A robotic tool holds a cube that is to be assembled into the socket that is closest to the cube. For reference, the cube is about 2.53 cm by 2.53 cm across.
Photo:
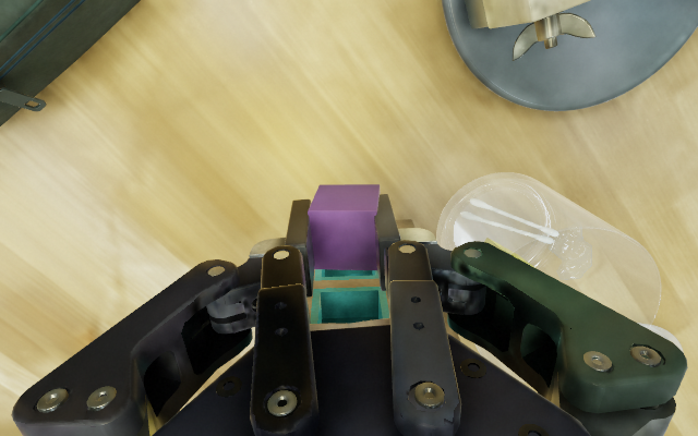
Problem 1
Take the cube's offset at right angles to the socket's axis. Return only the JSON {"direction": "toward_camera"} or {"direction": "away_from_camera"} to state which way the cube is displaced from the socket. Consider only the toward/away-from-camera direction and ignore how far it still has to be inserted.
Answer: {"direction": "toward_camera"}
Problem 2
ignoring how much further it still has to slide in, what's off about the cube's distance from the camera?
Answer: it's too close
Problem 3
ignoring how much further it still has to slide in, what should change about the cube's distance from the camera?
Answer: make it farther
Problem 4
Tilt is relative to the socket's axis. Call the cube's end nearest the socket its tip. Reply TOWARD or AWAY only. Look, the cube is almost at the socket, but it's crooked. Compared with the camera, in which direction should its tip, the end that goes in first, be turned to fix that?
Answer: TOWARD
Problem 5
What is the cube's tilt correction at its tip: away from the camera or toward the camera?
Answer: The tip needs 4° toward the camera.
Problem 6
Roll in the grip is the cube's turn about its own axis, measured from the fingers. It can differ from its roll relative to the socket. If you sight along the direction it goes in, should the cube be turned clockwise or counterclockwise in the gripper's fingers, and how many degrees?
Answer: Counterclockwise, 9 degrees
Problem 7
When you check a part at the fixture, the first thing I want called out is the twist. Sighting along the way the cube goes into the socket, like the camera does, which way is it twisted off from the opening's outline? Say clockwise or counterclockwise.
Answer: clockwise
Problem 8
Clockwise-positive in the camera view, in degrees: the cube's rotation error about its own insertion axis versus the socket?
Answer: 8°
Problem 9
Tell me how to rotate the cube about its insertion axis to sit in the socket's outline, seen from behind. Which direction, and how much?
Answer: Counterclockwise, 8 degrees
